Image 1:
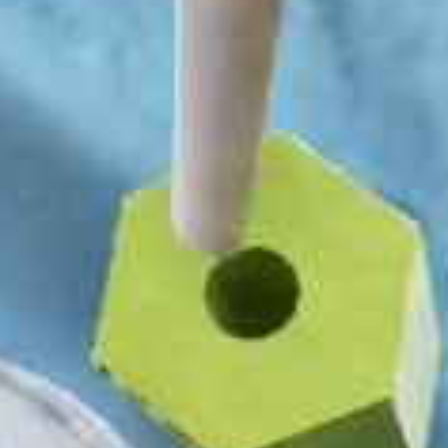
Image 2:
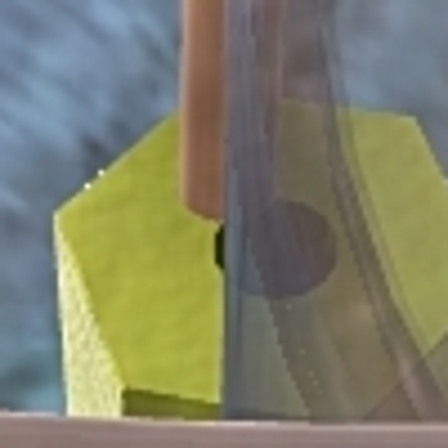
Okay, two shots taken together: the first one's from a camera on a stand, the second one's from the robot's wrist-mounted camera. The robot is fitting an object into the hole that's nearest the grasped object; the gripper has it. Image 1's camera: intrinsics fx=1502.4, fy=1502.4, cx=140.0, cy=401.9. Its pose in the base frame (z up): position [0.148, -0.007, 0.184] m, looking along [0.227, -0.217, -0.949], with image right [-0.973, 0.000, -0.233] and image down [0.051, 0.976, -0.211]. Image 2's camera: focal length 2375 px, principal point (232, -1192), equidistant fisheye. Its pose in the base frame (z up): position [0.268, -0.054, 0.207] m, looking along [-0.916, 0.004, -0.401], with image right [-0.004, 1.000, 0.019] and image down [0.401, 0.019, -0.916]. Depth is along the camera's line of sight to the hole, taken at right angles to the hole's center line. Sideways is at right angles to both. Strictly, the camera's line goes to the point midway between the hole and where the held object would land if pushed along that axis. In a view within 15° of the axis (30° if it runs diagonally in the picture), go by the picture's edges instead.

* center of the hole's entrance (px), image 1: (251, 293)
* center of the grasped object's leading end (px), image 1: (211, 221)
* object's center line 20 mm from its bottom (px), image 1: (219, 136)
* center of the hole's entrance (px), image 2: (276, 248)
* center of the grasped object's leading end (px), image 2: (227, 195)
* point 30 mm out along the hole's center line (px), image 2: (290, 18)
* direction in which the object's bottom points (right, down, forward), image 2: [-0.02, 0.98, 0.19]
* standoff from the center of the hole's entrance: 10.4 mm
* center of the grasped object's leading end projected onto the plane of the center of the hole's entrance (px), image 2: (225, 268)
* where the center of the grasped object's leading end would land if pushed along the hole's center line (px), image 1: (231, 257)

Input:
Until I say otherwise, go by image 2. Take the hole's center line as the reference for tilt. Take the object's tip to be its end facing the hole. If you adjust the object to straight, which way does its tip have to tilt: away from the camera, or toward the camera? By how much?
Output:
Away from the camera, 12 degrees
